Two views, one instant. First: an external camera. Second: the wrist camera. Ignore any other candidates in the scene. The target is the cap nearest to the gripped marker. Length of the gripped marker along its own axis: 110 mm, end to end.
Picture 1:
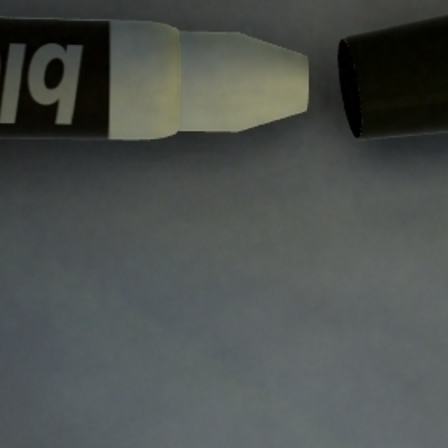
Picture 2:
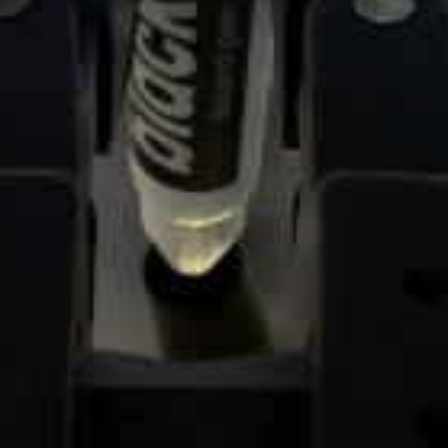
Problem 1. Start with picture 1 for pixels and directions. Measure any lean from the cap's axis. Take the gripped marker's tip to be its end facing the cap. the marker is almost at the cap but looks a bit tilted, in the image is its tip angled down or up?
its tip is angled down.

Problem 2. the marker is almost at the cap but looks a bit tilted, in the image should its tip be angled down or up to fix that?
its tip should be angled up.

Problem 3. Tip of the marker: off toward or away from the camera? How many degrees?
Toward, 5°

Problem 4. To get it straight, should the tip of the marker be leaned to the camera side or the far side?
Lean it 5° to the far side.

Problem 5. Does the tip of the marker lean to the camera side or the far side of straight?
It leans to the camera side, by 5°.

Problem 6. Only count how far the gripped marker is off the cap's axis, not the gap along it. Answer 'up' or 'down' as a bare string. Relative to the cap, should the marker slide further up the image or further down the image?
down
